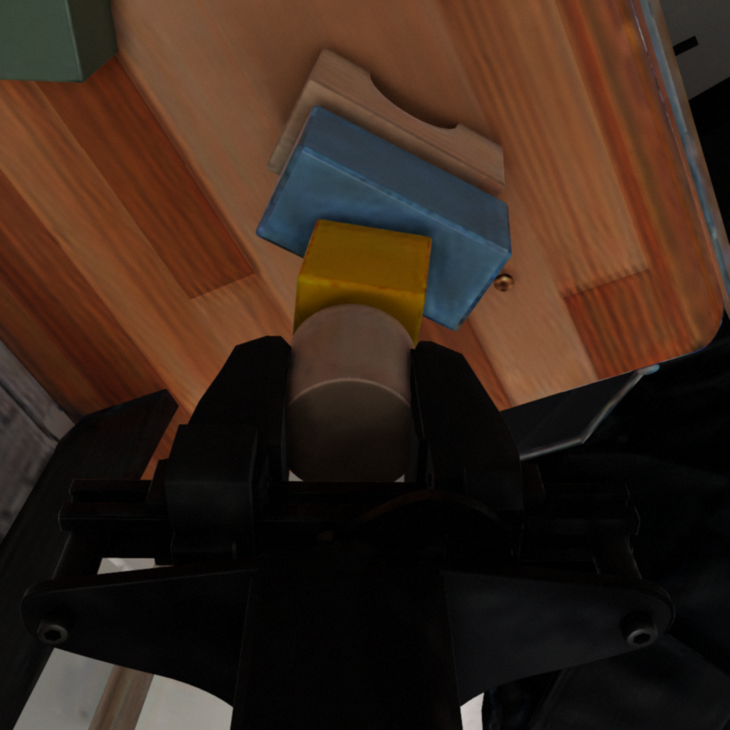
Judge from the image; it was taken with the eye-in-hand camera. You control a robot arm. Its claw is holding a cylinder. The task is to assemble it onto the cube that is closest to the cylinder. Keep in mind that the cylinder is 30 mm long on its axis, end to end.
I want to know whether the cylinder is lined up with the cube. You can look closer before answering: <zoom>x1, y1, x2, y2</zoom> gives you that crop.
<zoom>180, 160, 490, 470</zoom>
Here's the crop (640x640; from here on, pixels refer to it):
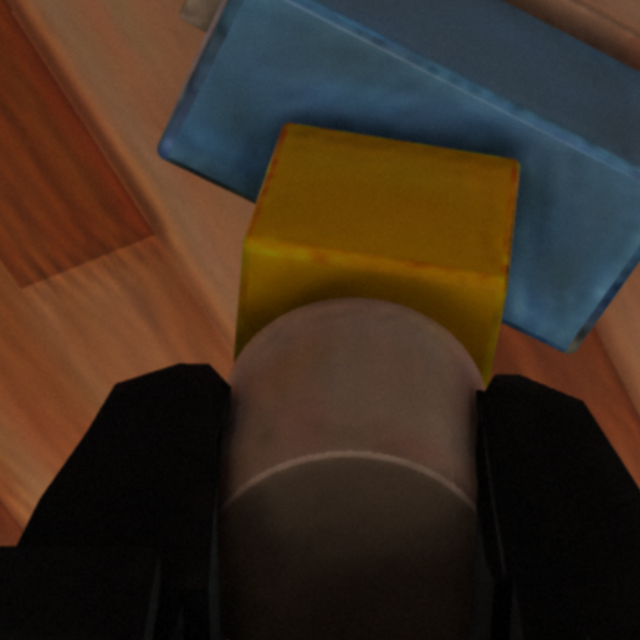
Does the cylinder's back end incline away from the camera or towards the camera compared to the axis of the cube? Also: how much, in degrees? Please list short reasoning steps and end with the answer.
If it were straight, the cylinder would be seen about 37° from end-on
It's seen about 33° from end-on
Its back end leans 37 - 33 = 4° towards the camera, so its leading end points away from the camera
=> towards, 4 degrees
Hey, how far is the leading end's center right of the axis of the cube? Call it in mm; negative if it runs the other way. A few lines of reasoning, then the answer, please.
Leading end at [355, 409], cube at [360, 366]
Gap along the axis ≈ 8.1 mm
Pushed straight on, it lands at [363, 367]
Its miss has a component of 3.0 px right
Scale that way ≈ 8.79 px/mm
Offset = 3.0 / 8.79 = 0.3 mm
=> 0.3
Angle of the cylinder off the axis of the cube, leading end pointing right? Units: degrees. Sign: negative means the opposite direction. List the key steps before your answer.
Leading end at [355, 409]
30 mm back along its center line: [353, 579]
If it were straight, that would be at [317, 593]
The difference has a component of 32.0 px right
At about 10.4 px/mm, that's 32.0 / 10.4 = 3.1 mm
Its back end leans asin(3.1 / 30) = 6° that way, so its leading end points left
=> -6
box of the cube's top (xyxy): [224, 240, 509, 482]
